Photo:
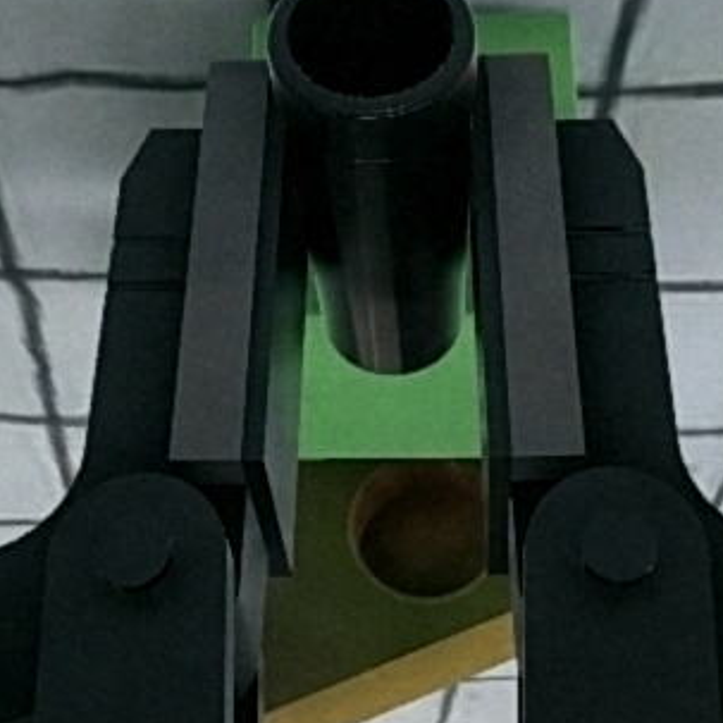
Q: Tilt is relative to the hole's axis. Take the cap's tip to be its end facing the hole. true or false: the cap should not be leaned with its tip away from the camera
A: false
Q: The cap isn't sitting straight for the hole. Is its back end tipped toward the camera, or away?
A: Away
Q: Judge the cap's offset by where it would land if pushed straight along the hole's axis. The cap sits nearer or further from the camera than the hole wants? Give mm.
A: Further, 4 mm.
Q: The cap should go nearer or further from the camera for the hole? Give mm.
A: Nearer, 4 mm.
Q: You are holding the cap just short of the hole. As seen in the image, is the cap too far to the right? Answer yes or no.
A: No
